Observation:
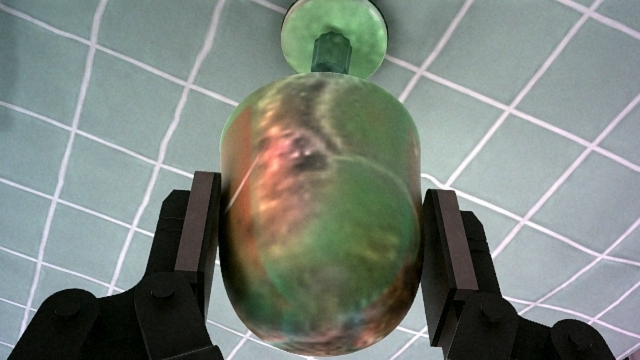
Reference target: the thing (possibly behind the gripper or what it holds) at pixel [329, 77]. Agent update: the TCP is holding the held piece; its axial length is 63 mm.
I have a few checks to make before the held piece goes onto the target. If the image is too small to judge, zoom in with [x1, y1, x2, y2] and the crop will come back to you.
[200, 50, 470, 320]
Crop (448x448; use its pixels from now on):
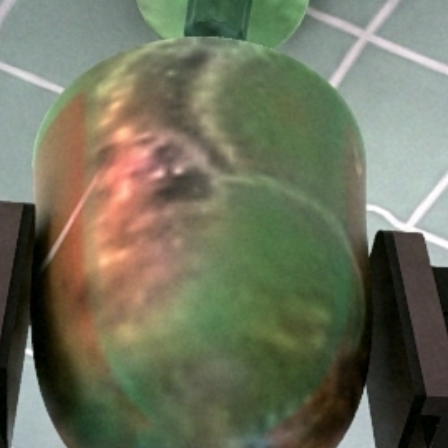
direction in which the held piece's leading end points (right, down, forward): [0.00, -0.68, 0.73]

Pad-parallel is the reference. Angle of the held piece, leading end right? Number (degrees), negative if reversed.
0
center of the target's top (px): [214, 46]

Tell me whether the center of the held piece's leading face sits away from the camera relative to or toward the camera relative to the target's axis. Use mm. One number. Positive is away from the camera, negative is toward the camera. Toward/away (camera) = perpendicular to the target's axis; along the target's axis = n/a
3

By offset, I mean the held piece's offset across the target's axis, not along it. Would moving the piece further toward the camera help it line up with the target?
Yes
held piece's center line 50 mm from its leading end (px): [201, 388]

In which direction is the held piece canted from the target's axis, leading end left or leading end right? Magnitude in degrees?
left, 5 deg

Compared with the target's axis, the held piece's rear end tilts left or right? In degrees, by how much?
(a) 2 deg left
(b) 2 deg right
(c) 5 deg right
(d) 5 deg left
c
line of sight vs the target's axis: 33 deg
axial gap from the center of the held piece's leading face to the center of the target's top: 36 mm
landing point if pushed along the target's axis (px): [214, 60]
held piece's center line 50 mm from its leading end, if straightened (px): [171, 380]
